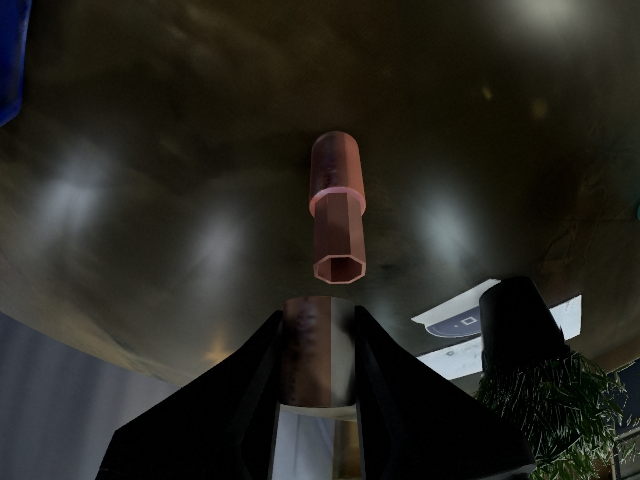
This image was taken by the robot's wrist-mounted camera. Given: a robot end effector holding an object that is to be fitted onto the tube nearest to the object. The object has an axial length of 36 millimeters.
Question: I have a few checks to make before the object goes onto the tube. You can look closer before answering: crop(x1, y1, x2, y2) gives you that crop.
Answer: crop(200, 200, 470, 470)
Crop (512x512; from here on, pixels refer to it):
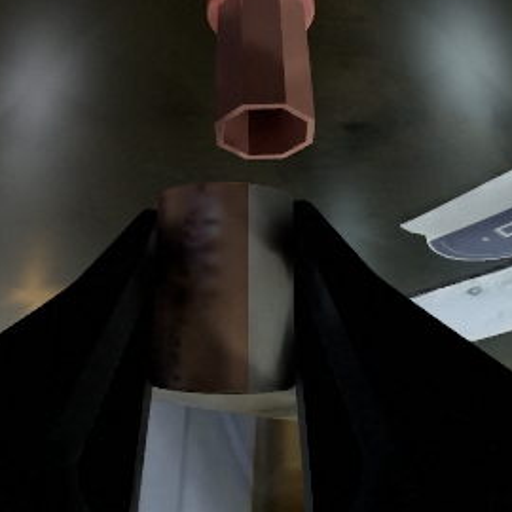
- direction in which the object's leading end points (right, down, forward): [0.01, -0.91, 0.41]
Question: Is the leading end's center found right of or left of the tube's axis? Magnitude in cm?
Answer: 0.77 cm left
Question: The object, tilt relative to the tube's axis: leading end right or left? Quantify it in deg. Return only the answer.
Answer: 0.7 deg right
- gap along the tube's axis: 1.28 cm
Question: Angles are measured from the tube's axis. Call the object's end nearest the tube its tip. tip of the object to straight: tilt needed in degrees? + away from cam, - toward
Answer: +14.5°
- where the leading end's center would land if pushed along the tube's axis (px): (226, 141)
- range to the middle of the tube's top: 11.9 cm
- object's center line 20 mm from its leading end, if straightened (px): (224, 298)
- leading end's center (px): (225, 198)
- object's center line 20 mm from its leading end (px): (223, 303)
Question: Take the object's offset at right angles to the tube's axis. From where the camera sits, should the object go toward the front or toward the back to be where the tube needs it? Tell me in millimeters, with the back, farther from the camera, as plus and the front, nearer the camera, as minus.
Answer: -2.9 mm
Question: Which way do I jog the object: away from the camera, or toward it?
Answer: toward
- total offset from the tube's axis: 0.83 cm
